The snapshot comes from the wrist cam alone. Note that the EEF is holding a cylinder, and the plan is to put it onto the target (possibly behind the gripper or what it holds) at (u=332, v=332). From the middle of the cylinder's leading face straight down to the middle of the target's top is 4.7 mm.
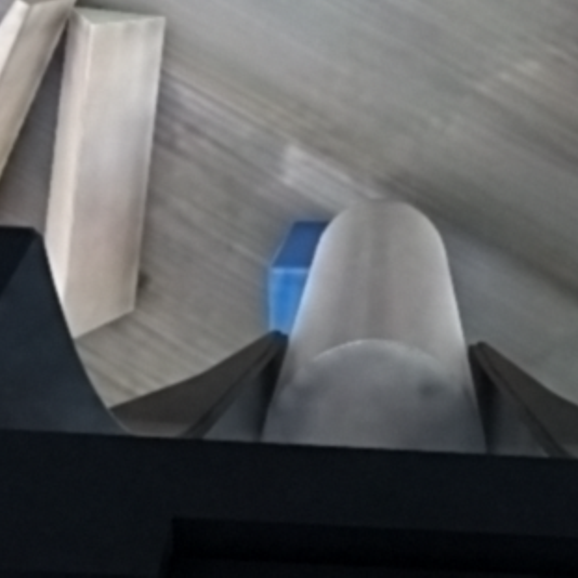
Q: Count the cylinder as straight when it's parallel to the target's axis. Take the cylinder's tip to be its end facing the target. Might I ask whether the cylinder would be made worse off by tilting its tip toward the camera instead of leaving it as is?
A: No

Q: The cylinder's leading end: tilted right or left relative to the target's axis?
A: left

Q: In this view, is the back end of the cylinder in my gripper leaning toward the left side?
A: No

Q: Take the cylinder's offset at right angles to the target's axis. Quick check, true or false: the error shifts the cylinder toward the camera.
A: True

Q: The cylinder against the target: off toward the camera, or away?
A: toward the camera

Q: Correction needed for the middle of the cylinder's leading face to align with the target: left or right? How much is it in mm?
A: 6.6 mm left

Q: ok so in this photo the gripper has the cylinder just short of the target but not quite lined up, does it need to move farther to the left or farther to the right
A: farther to the left
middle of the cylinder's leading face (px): (380, 266)
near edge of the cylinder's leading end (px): (397, 200)
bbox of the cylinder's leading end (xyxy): [314, 198, 446, 337]
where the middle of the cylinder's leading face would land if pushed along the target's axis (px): (382, 258)
